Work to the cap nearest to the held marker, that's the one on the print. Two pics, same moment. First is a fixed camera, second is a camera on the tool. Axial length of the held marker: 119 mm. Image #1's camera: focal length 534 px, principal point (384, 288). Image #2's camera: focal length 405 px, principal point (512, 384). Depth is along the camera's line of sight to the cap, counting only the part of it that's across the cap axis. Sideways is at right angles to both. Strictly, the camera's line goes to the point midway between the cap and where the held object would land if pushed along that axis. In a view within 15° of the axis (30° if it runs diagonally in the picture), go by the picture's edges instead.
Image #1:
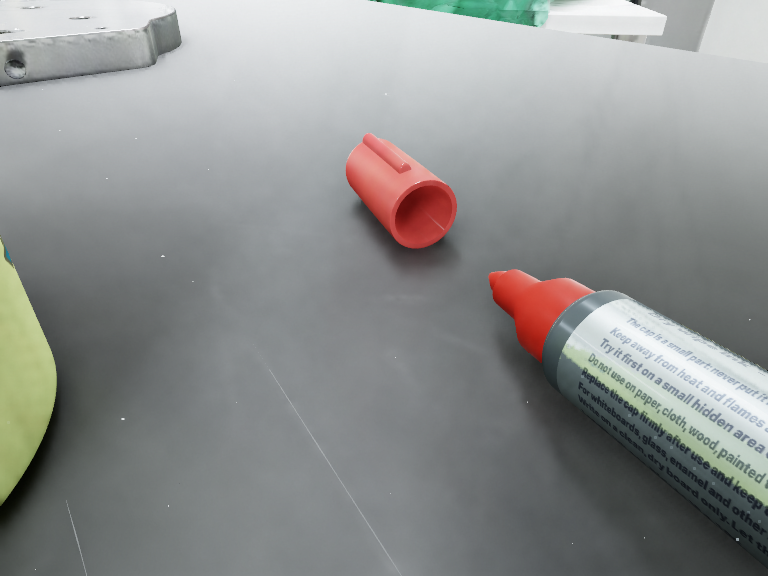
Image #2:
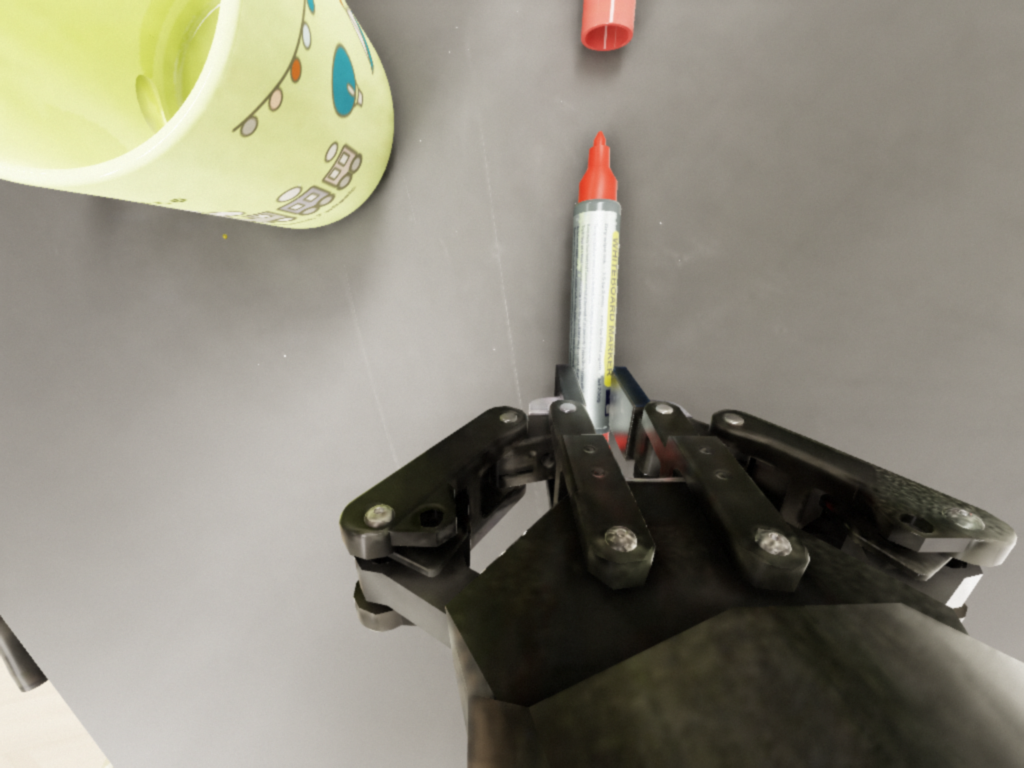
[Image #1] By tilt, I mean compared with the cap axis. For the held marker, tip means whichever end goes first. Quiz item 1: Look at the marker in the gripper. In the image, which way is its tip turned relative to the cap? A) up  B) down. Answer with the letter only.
B

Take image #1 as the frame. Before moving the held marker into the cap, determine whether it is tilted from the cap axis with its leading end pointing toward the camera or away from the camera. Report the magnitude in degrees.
Away, 5°

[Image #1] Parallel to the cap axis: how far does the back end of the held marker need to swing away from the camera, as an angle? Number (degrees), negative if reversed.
5

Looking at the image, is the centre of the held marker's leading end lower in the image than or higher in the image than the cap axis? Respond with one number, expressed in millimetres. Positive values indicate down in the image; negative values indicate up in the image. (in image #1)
-0.5
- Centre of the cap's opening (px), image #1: (424, 215)
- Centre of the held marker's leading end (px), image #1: (490, 275)
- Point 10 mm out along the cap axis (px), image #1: (443, 234)
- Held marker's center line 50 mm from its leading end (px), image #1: (725, 435)
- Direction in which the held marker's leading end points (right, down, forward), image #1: [-0.39, -0.40, 0.83]
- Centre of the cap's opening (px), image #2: (606, 38)
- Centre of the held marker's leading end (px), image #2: (600, 131)
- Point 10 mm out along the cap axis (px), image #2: (604, 71)
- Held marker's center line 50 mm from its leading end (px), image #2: (594, 269)
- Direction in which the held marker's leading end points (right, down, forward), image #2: [0.01, -0.99, -0.14]
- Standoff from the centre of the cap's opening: 29.4 mm
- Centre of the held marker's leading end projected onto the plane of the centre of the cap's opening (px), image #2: (607, 37)
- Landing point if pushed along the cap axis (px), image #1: (425, 213)

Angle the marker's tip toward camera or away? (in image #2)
toward

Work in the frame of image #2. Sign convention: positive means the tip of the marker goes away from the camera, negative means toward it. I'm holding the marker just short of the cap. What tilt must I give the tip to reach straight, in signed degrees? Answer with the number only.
-8
